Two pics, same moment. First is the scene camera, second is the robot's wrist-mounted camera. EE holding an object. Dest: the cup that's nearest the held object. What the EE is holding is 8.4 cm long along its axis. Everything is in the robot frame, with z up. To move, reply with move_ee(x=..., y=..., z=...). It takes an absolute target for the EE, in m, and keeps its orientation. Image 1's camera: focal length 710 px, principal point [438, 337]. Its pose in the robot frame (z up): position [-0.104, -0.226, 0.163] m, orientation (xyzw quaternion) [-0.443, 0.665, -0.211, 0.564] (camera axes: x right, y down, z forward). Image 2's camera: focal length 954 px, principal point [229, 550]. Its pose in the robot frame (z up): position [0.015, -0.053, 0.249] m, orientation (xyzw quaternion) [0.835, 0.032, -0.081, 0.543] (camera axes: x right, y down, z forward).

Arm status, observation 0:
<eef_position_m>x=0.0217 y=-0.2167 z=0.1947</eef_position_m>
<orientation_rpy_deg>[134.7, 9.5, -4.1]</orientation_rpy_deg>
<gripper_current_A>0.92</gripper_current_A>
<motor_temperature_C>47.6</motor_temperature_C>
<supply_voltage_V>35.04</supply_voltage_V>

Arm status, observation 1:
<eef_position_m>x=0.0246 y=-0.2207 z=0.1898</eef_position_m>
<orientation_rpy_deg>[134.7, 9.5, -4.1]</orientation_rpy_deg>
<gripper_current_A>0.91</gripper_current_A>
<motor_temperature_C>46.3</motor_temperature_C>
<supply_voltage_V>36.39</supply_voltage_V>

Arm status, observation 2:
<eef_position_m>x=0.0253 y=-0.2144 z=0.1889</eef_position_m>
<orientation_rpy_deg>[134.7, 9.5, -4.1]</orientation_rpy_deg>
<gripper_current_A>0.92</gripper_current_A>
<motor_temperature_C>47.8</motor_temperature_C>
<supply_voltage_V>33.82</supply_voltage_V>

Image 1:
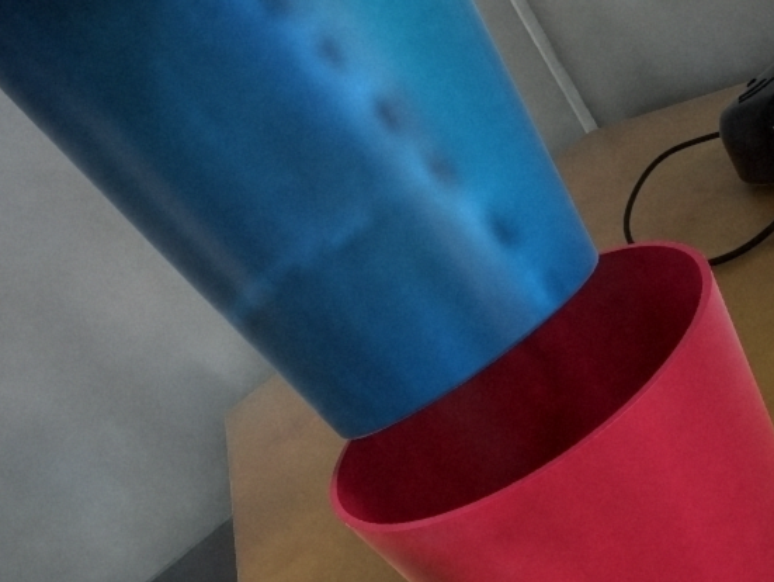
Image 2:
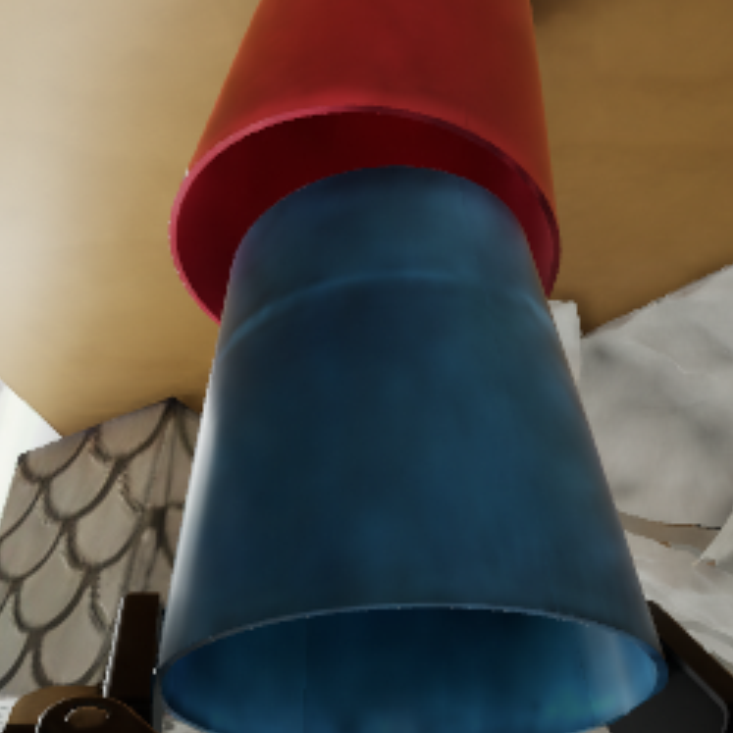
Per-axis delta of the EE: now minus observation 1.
x=0.0007 y=0.0063 z=-0.0009
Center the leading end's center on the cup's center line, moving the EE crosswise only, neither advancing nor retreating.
move_ee(x=0.0213, y=-0.2181, z=0.1889)
